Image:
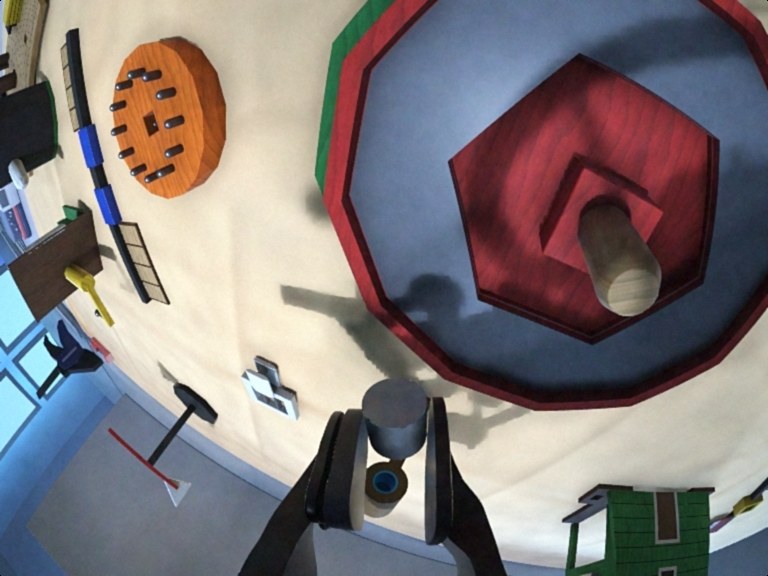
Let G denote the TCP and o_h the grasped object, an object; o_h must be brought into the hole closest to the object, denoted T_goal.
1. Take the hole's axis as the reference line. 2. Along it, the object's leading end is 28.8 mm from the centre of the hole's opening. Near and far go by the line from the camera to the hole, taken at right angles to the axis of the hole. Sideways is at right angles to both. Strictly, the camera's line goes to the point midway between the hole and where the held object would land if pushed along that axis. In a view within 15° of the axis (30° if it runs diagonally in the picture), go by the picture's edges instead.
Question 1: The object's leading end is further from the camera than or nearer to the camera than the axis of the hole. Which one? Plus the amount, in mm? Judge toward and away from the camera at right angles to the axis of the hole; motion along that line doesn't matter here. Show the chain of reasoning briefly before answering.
Leading end at (400, 457), hole at (385, 482)
Gap along the axis ≈ 28.8 mm
Pushed straight in, it lands at (389, 478)
Its miss has a component of 4.6 px further from the camera
Scale that way ≈ 1.98 px/mm
Offset = 4.6 / 1.98 = 2.3 mm
=> Further, 2.3 mm

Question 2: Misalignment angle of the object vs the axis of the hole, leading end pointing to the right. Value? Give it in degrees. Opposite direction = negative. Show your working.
Leading end at (400, 457)
30 mm back along its center line: (395, 415)
If it were straight, that would be at (416, 424)
The difference has a component of 22.7 px to the left
At about 3.14 px/mm, that's 22.7 / 3.14 = 7.2 mm
Its tail end leans asin(7.2 / 30) = 14° that way, so its leading end points to the right
=> 14
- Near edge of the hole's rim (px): (380, 490)
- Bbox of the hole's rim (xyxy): [374, 472, 395, 491]
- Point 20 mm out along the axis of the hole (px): (392, 468)
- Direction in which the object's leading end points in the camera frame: [0.08, 0.83, 0.54]
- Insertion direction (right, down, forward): [-0.13, 0.76, 0.63]
